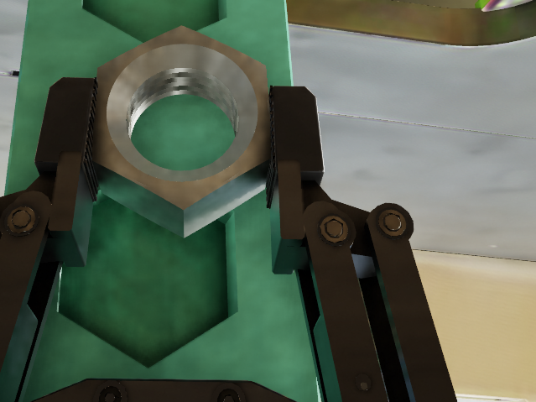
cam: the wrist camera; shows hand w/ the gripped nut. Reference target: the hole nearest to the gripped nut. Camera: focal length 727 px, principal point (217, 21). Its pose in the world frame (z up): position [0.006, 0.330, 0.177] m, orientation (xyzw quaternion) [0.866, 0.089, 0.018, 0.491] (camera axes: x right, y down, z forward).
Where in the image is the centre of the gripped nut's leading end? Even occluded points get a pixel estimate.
(183, 148)
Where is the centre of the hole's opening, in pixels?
(150, 258)
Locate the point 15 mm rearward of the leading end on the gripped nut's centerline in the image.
(182, 118)
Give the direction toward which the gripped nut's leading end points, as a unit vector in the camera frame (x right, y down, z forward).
[-0.03, 0.53, 0.84]
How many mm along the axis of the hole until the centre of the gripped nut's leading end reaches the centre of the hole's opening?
Hard to tell from nearly end-on: about 7 to 25 mm. A side view would help.
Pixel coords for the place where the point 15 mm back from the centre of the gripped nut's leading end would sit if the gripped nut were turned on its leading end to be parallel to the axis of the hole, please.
(193, 120)
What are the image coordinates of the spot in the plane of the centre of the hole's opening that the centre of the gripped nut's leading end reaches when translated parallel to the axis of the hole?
(173, 175)
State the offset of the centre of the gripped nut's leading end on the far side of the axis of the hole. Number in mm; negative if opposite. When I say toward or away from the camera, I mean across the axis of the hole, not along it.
19.3
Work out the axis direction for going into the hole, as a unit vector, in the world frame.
[0.00, -1.00, 0.00]
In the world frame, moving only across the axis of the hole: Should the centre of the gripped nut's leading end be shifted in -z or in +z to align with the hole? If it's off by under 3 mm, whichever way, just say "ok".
+z
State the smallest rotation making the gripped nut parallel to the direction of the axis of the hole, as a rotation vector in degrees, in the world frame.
[1, 0, -8]
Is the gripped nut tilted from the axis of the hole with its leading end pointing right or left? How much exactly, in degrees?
right, 8°
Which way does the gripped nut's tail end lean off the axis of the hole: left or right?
left
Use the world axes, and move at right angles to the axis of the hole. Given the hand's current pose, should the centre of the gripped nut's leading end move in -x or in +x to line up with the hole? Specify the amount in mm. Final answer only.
-x, 3.3 mm
